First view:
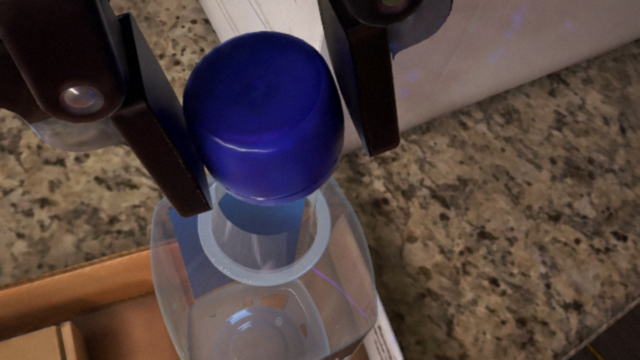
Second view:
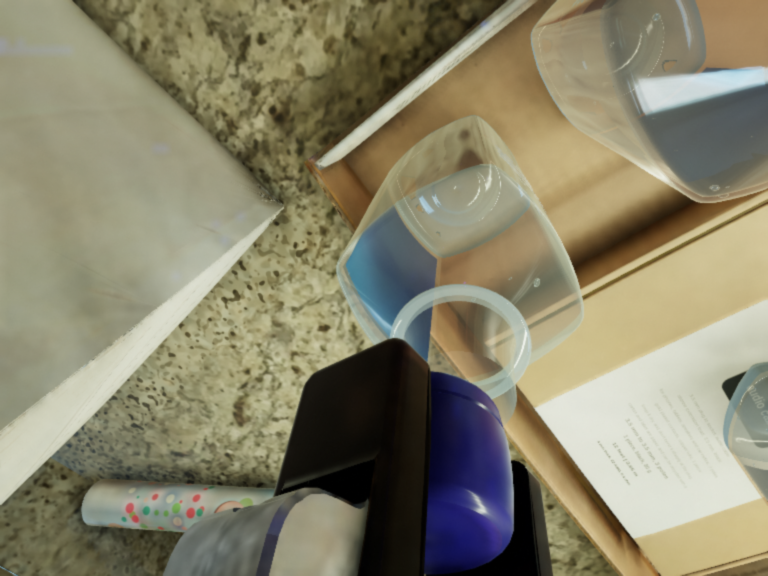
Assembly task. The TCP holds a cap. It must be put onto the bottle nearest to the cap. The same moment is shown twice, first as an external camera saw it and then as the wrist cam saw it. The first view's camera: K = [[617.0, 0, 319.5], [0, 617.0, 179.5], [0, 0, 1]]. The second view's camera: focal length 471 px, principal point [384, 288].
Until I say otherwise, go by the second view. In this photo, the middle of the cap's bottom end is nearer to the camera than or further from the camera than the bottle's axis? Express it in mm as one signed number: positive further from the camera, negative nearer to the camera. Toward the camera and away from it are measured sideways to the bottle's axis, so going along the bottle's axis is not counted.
0.6
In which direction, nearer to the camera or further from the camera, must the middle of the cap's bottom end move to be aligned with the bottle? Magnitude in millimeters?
0.6 mm nearer
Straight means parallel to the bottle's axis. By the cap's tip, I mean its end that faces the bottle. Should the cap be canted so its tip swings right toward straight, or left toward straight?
Right
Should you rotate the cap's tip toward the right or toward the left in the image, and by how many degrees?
Toward the right, 3°
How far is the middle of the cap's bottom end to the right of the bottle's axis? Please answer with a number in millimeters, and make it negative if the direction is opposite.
-7.3
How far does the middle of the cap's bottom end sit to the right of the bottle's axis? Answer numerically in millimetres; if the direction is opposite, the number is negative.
-7.3
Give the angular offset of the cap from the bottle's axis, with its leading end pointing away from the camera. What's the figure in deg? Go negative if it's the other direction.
-12
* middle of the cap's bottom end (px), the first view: [276, 145]
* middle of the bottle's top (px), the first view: [266, 188]
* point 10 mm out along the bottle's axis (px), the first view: [267, 166]
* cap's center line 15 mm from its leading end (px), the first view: [262, 107]
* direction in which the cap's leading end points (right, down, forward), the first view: [0.12, 0.46, 0.88]
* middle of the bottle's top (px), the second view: [458, 398]
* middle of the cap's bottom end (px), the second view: [420, 421]
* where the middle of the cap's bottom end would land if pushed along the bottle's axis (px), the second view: [422, 398]
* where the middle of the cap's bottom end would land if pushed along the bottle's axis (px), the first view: [275, 160]
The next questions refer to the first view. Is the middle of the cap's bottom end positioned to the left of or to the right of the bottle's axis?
right
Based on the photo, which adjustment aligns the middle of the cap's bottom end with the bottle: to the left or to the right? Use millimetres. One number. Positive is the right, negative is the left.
-1.5
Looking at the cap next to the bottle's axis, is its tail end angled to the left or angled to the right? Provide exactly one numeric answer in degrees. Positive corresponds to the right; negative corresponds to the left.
-12
